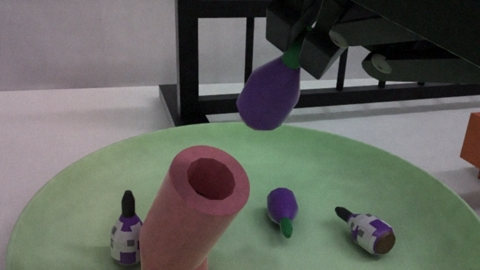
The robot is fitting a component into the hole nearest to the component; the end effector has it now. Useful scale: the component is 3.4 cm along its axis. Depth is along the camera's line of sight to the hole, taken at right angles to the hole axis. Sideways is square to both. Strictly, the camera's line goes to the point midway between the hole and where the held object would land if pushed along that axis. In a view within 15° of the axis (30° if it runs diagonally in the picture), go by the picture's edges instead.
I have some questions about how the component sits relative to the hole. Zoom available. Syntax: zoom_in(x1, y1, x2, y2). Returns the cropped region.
zoom_in(130, 0, 380, 250)
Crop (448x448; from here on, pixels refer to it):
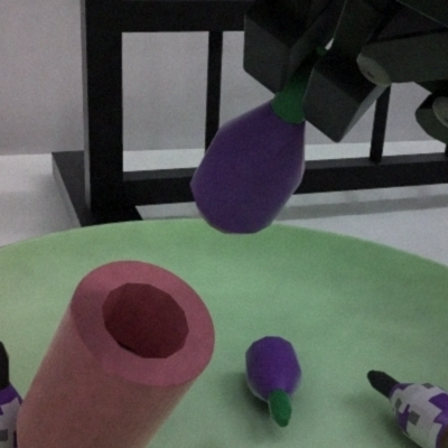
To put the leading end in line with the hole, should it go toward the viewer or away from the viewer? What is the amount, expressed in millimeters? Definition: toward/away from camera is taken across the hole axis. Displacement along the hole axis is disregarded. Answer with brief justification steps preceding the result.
Leading end at x=224, y=211, hole at x=146, y=319
Gap along the axis ≈ 28.0 mm
Pushed straight in, it lands at x=165, y=306
Its miss has a component of 21.8 px away from the viewer
Scale that way ≈ 3.95 px/mm
Offset = 21.8 / 3.95 = 5.5 mm
=> Toward, 5.5 mm
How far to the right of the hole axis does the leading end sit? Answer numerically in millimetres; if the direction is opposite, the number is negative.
1.9
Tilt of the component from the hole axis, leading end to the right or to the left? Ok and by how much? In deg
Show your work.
Leading end at x=224, y=211
30 mm back along its center line: x=310, y=74
If it were straight, that would be at x=309, y=73
The difference has a component of 1.9 px to the right
At about 6.99 px/mm, that's 1.9 / 6.99 = 0.3 mm
Its back end leans asin(0.3 / 30) = 1° that way, so its leading end points to the left
=> Left, 1°
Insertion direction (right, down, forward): [-0.38, 0.63, 0.68]
